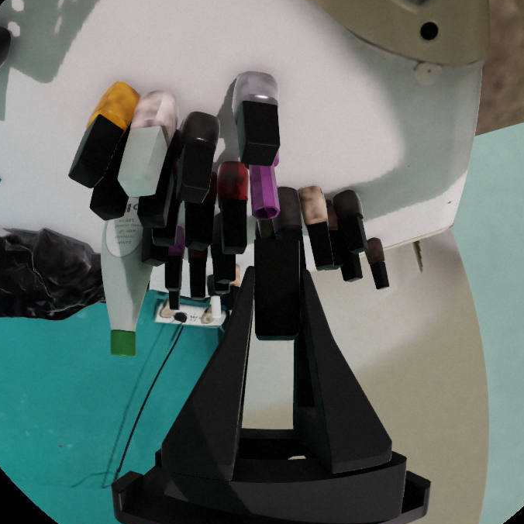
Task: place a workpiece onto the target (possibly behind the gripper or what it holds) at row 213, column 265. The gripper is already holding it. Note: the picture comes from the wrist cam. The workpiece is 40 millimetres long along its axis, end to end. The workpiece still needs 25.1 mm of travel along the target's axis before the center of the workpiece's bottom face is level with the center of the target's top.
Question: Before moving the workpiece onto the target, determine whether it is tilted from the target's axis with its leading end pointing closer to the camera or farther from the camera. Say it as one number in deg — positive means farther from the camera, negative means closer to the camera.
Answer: 6.8
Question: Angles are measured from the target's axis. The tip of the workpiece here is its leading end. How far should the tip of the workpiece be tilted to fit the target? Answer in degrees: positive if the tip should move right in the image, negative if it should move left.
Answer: -5.8°
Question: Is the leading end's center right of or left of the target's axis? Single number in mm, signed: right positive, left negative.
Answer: 3
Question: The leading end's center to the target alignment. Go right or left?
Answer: Left
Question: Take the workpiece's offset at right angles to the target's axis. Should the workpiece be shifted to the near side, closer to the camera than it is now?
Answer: No
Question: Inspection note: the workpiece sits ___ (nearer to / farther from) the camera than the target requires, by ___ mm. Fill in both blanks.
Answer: Nearer to, 9 mm
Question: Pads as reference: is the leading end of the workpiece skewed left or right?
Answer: Left
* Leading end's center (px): (276, 250)
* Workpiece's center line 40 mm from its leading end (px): (276, 338)
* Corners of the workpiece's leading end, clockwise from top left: (253, 238), (299, 239), (295, 259), (255, 259)
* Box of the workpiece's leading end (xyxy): [253, 238, 299, 259]
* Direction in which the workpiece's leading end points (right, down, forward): [-0.01, -0.85, 0.52]
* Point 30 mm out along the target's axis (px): (271, 266)
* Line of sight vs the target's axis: 59.7°
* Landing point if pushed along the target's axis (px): (270, 203)
